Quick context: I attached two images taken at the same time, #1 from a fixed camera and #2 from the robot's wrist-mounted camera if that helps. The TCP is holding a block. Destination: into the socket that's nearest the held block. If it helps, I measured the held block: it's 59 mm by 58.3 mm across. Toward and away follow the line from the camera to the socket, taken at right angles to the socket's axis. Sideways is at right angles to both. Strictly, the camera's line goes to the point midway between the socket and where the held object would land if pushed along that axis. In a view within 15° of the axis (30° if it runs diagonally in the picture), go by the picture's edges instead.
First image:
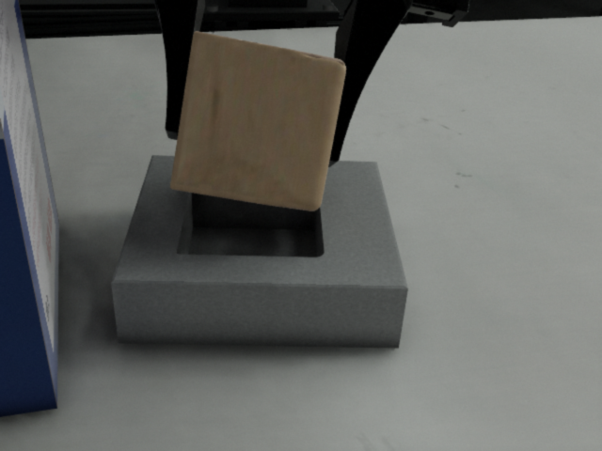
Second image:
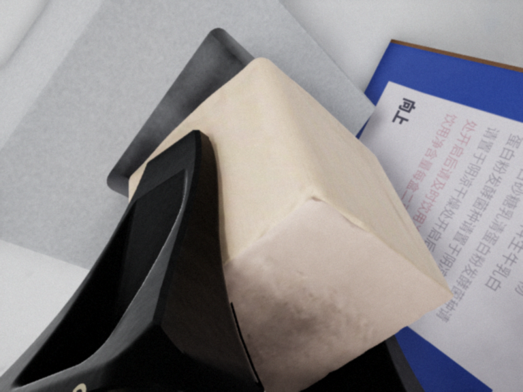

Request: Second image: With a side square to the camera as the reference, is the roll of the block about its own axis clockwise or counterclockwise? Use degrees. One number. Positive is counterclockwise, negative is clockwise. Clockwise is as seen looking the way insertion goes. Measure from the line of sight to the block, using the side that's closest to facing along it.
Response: 30
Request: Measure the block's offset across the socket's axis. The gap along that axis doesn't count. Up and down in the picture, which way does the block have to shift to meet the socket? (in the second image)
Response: Down
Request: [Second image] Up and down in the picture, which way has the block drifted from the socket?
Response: Up
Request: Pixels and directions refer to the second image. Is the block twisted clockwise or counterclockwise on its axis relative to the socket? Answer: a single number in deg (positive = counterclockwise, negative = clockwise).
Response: 1
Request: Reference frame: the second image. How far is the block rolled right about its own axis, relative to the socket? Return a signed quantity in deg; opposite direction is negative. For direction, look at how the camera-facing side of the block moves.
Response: -1
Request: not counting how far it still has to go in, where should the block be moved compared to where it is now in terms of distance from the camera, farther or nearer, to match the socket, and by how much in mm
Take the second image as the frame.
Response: nearer, 3.4 mm
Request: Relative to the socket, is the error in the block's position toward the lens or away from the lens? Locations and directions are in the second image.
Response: Away from the lens
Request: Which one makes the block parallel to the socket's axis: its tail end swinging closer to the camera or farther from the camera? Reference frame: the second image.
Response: Farther
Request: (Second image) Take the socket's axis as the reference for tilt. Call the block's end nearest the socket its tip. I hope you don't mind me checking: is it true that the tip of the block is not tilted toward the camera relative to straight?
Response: Yes
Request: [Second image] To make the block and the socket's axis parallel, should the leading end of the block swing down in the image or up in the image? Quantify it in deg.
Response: Down, 23°
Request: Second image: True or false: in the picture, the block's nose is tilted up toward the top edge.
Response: True
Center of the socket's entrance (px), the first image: (253, 216)
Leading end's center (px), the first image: (245, 191)
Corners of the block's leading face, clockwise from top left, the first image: (180, 172), (306, 193), (320, 214), (169, 189)
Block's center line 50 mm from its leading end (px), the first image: (265, 73)
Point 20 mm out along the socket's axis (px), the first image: (253, 176)
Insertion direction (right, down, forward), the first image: [-0.05, 0.84, 0.54]
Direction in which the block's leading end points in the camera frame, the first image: [-0.18, 0.97, 0.16]
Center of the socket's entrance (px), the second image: (223, 148)
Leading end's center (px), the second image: (254, 165)
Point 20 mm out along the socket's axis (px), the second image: (255, 174)
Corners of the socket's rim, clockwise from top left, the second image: (216, 22), (320, 120), (228, 246), (101, 184)
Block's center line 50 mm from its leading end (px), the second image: (290, 287)
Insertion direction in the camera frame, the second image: [-0.55, -0.45, 0.70]
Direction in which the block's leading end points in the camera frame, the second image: [-0.19, -0.67, 0.72]
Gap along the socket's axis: 13.8 mm
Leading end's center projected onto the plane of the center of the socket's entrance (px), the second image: (232, 148)
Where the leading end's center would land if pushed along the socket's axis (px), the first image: (244, 219)
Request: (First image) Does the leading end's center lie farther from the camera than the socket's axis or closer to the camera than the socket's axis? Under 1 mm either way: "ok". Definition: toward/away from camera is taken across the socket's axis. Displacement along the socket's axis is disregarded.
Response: Closer
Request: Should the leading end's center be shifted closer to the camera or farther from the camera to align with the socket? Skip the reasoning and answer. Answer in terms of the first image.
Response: Farther
